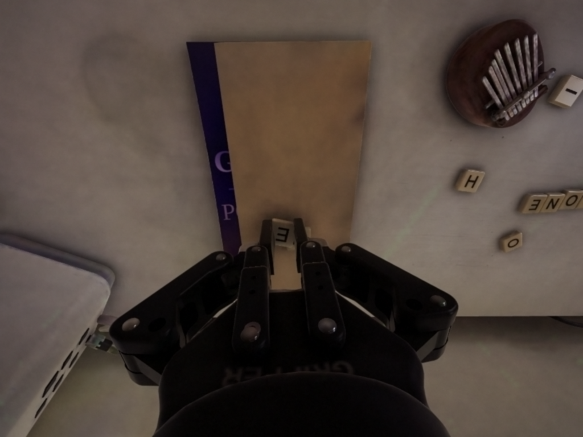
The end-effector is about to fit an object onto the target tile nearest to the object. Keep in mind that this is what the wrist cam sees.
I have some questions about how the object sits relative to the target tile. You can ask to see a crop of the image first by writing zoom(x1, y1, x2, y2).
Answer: zoom(220, 180, 320, 280)
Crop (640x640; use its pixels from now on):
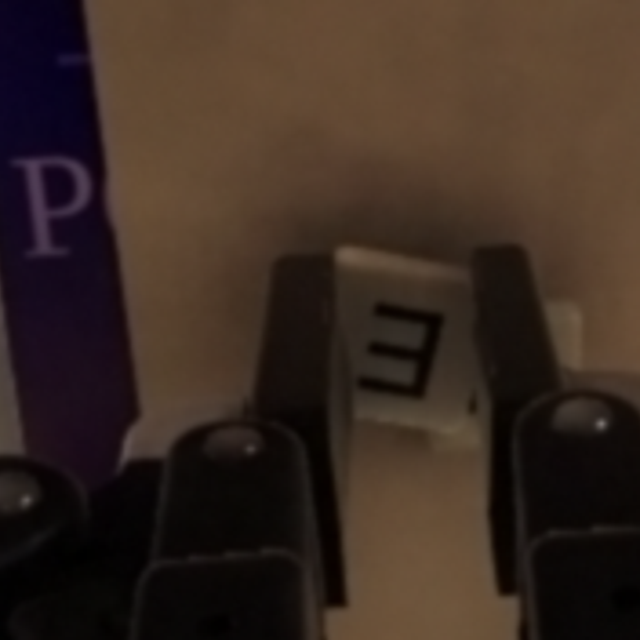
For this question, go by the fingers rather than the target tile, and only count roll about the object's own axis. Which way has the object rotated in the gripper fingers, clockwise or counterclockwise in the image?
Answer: Clockwise
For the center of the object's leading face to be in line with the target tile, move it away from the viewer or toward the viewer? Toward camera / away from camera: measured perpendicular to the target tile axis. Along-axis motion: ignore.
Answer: Away
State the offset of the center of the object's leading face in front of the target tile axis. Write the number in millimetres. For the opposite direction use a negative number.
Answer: 13
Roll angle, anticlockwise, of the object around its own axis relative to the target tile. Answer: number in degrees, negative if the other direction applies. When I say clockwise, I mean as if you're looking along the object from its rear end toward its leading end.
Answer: -15
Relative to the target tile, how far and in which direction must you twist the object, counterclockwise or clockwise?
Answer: Twist it 15° counterclockwise.
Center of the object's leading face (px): (398, 331)
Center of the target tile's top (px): (505, 385)
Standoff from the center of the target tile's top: 5 mm
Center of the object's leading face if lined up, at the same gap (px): (510, 407)
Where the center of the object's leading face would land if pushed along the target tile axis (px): (396, 310)
